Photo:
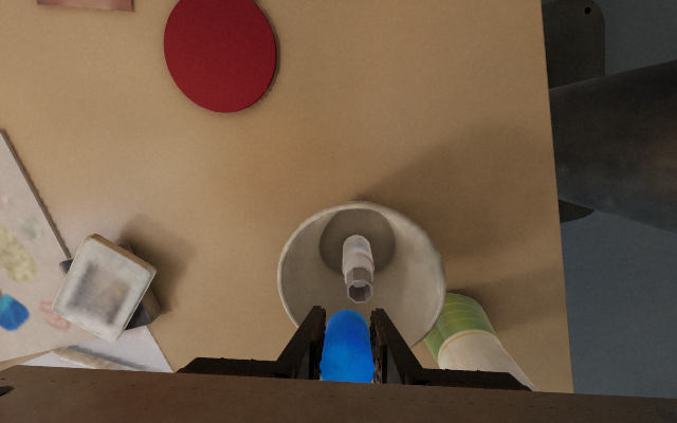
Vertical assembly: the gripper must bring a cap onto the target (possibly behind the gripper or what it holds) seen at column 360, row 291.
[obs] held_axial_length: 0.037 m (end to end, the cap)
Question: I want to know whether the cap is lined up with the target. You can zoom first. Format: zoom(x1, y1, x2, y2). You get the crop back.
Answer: zoom(280, 250, 450, 420)
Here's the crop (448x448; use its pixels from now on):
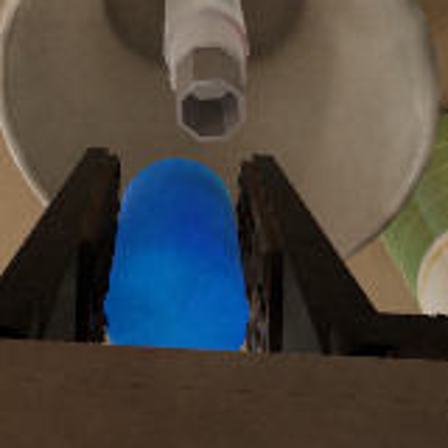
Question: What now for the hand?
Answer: Swing the cap's rear end 11° away from the camera, pivoting on its leading end. Move the cap 8.8 mm right and 2.8 mm towards the camera. Then slide it straight on.
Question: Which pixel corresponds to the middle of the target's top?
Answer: [211, 110]
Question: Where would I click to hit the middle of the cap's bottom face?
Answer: [177, 212]
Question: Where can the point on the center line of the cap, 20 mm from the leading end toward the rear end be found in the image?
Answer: [176, 263]
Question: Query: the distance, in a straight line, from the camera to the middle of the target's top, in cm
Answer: 20.4 cm
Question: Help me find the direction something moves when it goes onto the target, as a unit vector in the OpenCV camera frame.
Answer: [0.03, -0.25, 0.97]
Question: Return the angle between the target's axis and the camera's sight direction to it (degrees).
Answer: 30
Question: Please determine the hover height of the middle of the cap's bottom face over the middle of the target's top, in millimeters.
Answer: 36.2
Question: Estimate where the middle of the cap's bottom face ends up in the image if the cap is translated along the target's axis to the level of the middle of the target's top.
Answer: [177, 121]
